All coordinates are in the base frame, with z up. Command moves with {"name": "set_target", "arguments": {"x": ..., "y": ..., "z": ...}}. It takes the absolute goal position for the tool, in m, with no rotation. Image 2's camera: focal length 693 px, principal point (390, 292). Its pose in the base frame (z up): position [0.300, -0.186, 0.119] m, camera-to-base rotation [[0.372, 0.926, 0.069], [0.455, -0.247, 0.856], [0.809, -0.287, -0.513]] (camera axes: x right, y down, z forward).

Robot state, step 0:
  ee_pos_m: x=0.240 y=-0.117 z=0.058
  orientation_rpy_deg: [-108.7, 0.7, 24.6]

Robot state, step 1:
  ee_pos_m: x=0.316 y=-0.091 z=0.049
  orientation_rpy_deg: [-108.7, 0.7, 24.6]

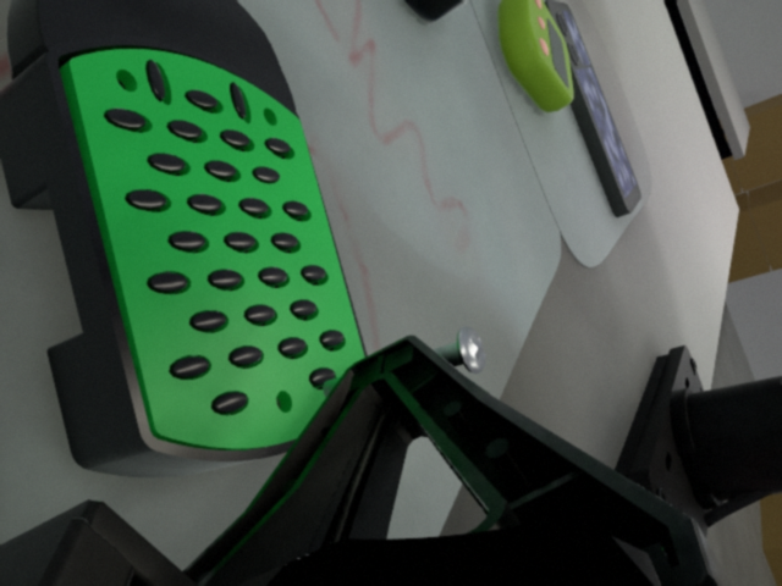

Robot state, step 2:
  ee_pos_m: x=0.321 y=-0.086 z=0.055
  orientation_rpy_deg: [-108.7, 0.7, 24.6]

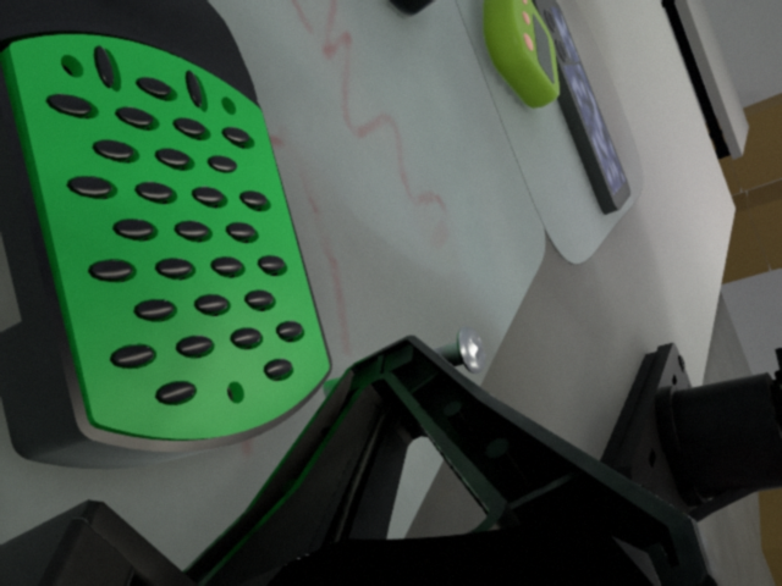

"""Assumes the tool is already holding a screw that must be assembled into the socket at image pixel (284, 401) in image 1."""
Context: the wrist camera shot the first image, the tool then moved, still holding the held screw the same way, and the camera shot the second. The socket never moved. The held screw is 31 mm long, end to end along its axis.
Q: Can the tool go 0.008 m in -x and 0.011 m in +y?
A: {"name": "set_target", "arguments": {"x": 0.313, "y": -0.075, "z": 0.055}}
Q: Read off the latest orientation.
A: [-108.7, 0.7, 24.6]
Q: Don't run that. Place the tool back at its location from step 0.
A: {"name": "set_target", "arguments": {"x": 0.240, "y": -0.117, "z": 0.058}}
